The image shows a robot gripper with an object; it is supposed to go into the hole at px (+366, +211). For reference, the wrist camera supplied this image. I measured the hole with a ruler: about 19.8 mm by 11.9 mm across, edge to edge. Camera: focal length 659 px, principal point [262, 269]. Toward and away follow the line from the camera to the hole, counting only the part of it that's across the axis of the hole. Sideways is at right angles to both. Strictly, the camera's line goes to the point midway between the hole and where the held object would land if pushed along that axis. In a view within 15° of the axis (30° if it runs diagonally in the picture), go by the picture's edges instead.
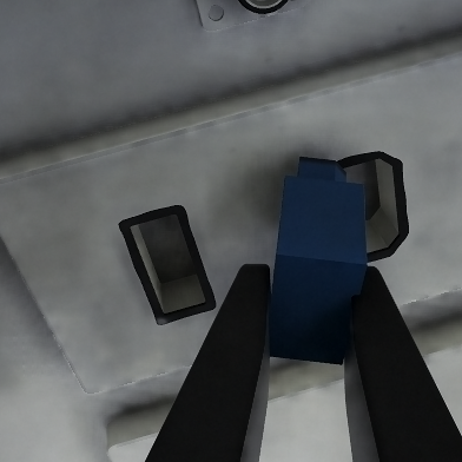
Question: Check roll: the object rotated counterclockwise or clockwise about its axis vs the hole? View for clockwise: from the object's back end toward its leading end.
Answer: clockwise
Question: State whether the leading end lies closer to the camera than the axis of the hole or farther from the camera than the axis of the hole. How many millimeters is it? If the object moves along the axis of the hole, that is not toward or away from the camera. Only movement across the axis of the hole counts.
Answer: closer, 9 mm
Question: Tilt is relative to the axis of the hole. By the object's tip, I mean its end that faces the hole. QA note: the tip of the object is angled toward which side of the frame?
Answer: Right
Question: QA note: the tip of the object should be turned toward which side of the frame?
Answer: Left
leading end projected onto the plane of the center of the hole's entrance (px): [312, 191]
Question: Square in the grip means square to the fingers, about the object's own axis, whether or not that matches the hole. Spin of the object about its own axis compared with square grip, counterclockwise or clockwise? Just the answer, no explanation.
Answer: clockwise
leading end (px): [317, 199]
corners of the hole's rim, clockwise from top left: [326, 172], [392, 154], [401, 246], [341, 263]
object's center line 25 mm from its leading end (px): [312, 305]
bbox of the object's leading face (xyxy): [290, 156, 345, 237]
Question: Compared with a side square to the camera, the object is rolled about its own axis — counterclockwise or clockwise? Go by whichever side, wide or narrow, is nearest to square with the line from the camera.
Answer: clockwise
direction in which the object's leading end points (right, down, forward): [0.09, -0.68, 0.72]
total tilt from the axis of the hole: 18 degrees
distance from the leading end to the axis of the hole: 11 mm
